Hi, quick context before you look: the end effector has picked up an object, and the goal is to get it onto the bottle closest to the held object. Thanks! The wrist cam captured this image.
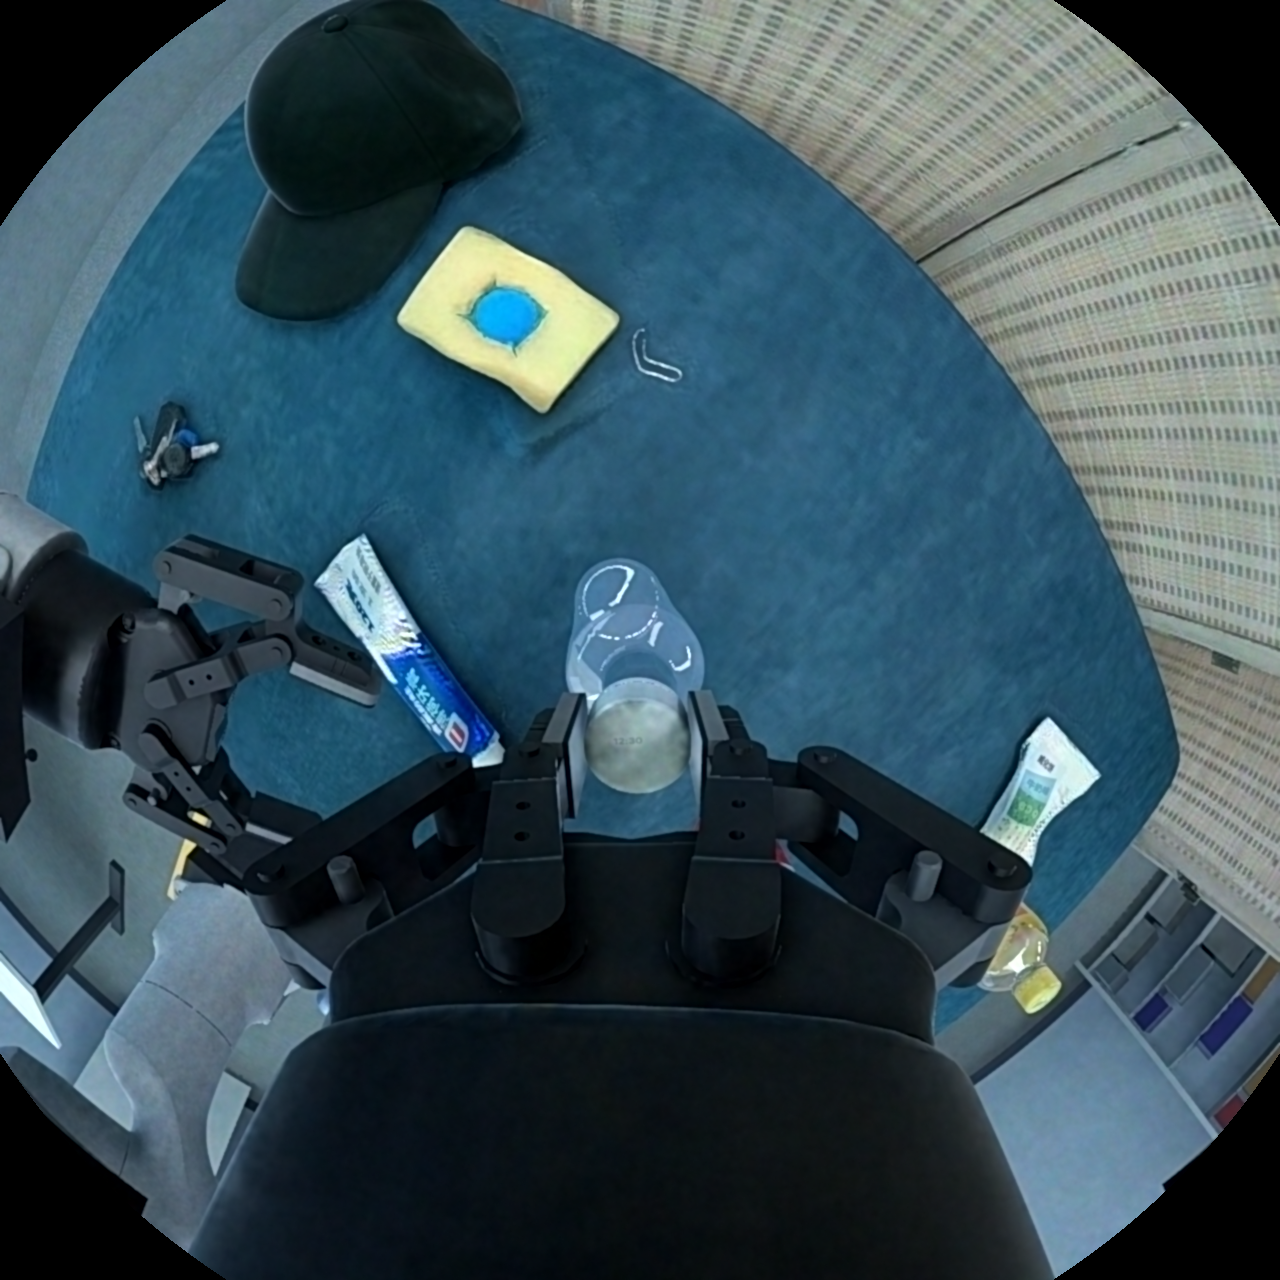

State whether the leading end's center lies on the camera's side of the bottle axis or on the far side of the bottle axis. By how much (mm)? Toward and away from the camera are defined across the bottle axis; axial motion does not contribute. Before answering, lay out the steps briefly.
Leading end at (638, 723), bottle at (641, 698)
Gap along the axis ≈ 15.8 mm
Pushed straight on, it lands at (634, 704)
Its miss has a component of 4.7 px away from the camera
Scale that way ≈ 2.67 px/mm
Offset = 4.7 / 2.67 = 1.8 mm
So: far side, 1.8 mm
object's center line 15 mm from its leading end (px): (637, 746)
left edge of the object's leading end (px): (589, 730)
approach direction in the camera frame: [-0.07, -0.27, 0.96]
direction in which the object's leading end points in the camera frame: [0.01, -0.29, 0.96]
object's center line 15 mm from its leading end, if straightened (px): (641, 745)
